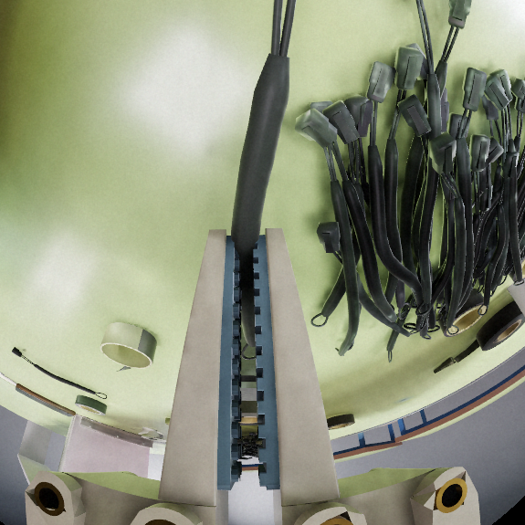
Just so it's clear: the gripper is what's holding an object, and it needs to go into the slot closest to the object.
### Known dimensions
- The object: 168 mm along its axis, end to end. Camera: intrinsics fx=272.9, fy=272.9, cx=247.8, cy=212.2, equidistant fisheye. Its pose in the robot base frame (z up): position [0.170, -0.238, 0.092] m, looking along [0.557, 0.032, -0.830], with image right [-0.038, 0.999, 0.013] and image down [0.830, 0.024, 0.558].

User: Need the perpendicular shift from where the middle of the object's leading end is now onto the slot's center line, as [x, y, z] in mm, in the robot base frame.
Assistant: [0.0, -0.5, 6.0]
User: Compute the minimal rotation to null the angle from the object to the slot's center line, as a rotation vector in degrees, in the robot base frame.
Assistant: [0, -6, -1]
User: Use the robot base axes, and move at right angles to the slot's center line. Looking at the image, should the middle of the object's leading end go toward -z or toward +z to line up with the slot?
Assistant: +z
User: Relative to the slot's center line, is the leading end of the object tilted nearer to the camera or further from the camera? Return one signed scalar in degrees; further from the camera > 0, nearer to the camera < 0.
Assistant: 6
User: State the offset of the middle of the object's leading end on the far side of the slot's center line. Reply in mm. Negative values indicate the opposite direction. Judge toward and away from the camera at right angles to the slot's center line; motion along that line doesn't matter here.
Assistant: 6.1
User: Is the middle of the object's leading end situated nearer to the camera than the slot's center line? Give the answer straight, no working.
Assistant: no
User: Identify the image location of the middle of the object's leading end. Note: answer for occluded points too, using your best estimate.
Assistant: (249, 358)
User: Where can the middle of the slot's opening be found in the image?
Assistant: (247, 378)
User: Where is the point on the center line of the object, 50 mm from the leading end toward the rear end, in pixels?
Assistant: (253, 312)
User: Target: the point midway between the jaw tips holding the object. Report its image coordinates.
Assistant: (246, 264)
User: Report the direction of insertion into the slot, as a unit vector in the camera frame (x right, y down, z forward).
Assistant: [-0.04, 0.83, 0.56]
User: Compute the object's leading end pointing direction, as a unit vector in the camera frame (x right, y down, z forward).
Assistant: [-0.02, 0.76, 0.64]
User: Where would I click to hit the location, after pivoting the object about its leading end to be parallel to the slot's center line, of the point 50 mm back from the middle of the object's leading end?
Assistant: (255, 299)
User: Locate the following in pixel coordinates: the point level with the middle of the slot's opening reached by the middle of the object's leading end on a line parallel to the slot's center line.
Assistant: (248, 368)
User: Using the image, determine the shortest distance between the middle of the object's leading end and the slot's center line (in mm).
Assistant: 6.1 mm
